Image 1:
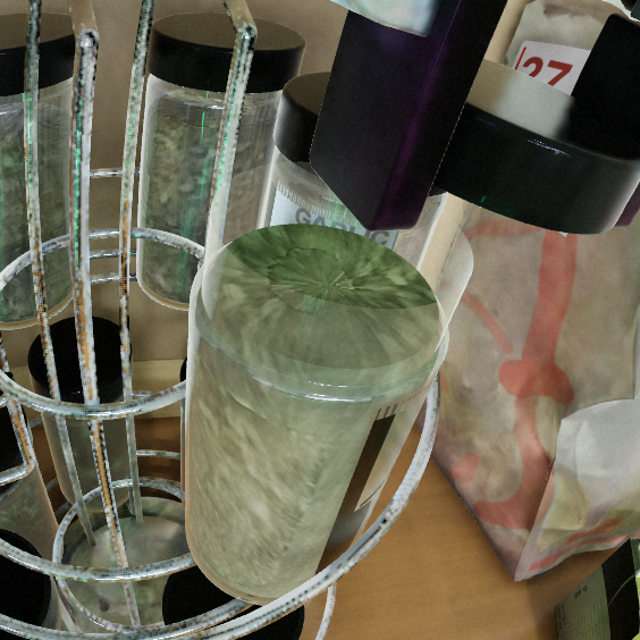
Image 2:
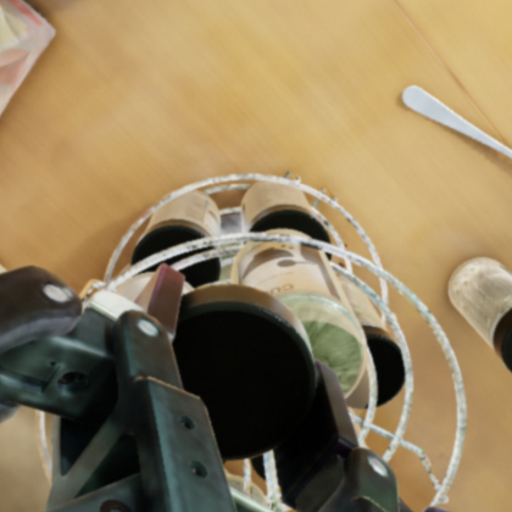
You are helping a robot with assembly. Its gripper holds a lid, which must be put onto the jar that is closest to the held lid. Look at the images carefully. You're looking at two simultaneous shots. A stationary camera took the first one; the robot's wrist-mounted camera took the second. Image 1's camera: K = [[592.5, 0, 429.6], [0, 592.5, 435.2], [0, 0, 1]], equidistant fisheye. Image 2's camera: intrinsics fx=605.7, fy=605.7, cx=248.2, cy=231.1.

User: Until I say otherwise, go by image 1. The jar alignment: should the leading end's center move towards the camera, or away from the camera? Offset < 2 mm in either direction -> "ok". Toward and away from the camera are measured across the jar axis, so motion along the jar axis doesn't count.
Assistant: Towards

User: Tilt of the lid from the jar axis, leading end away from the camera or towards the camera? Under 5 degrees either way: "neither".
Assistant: neither

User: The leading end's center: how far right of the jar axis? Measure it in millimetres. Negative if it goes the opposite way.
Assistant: 17.9
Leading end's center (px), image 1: (493, 159)
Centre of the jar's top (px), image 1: (328, 285)
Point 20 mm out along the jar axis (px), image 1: (361, 174)
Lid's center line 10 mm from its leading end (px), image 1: (517, 107)
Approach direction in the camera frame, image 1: [-0.32, 0.62, 0.71]
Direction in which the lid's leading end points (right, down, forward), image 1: [-0.33, 0.63, 0.70]
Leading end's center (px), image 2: (227, 361)
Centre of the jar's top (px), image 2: (301, 362)
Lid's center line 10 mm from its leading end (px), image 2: (227, 381)
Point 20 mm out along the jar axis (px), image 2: (310, 397)
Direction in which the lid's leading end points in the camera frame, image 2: [-0.02, -0.29, 0.96]
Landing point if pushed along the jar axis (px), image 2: (227, 325)
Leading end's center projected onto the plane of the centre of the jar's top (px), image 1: (448, 263)

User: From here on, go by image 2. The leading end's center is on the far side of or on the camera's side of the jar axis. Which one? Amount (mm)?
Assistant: Camera's side, 15.7 mm

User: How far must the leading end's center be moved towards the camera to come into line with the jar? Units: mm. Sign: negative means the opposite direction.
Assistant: -15.7
